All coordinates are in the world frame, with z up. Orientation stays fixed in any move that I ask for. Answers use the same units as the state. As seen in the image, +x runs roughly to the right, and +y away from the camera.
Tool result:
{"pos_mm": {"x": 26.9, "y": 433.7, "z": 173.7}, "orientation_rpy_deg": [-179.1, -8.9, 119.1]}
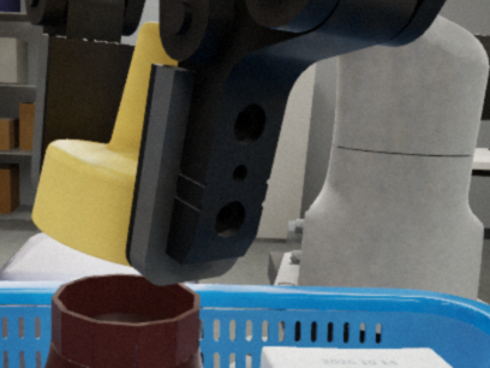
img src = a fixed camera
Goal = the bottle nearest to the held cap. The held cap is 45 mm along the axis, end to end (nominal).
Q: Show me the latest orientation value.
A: [-179.1, -8.9, 119.1]
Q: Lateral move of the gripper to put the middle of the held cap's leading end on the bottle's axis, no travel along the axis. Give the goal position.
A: {"x": 28.5, "y": 436.0, "z": 173.7}
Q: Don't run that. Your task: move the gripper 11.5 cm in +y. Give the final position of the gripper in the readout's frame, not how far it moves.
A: {"x": 26.9, "y": 548.7, "z": 173.7}
